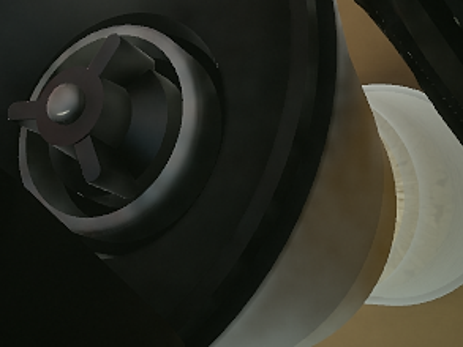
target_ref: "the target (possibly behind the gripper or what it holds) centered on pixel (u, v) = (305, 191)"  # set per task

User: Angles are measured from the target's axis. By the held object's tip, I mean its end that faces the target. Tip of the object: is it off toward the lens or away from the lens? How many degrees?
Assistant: Toward the lens, 3.4°

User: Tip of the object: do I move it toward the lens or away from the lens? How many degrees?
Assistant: Away from the lens, 3.4°

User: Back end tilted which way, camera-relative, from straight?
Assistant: Away from the camera.

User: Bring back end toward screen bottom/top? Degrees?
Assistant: Toward screen bottom, 13.0°

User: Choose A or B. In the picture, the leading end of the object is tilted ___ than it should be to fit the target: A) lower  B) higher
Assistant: A

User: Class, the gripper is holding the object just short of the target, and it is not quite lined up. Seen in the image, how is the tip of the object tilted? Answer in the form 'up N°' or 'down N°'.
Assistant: down 13.0°

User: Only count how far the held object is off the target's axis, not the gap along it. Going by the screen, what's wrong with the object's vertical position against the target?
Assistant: It's low

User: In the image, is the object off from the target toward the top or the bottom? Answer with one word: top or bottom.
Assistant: bottom

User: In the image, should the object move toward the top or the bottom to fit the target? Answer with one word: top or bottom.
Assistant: top

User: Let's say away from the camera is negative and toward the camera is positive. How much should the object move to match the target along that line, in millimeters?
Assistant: +3.5 mm

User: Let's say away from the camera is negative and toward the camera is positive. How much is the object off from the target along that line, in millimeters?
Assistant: -3.5 mm

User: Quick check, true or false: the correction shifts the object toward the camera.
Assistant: True
